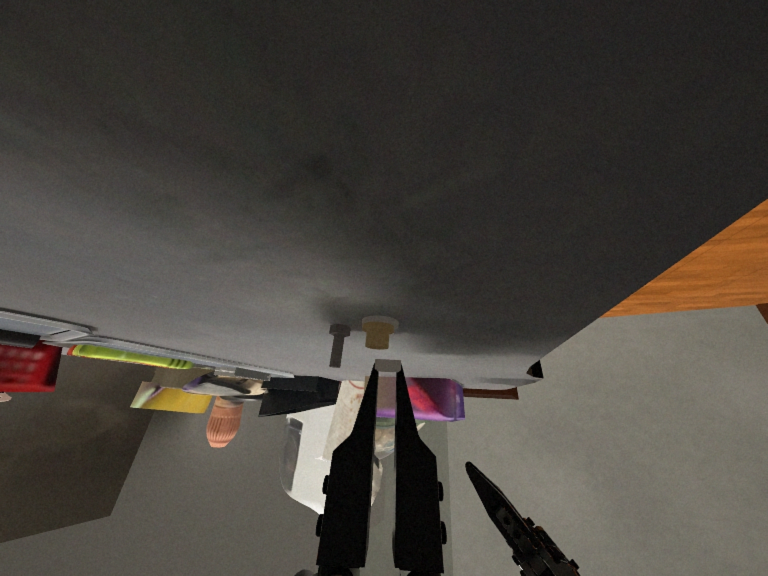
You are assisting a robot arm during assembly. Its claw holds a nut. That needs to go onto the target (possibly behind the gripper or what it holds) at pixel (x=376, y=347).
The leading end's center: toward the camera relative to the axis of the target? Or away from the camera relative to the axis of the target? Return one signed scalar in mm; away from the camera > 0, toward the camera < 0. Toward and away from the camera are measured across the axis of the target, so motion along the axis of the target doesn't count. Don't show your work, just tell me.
8

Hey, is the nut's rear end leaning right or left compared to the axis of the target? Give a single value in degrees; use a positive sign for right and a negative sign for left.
1

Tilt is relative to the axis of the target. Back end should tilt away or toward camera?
toward

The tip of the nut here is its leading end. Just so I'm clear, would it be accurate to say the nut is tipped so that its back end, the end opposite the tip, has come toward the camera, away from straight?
No

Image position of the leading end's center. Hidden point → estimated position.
(388, 359)

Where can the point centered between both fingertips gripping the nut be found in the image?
(388, 358)

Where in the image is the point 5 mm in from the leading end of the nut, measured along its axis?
(387, 371)

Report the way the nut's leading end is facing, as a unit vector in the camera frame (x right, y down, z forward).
[0.05, -0.95, 0.30]

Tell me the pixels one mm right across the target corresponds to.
2.4

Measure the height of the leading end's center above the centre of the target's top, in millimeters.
3

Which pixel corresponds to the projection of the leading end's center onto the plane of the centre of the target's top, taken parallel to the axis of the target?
(388, 351)

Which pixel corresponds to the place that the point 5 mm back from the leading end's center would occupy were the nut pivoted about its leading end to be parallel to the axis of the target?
(387, 371)

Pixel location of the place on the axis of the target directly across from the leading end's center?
(376, 355)
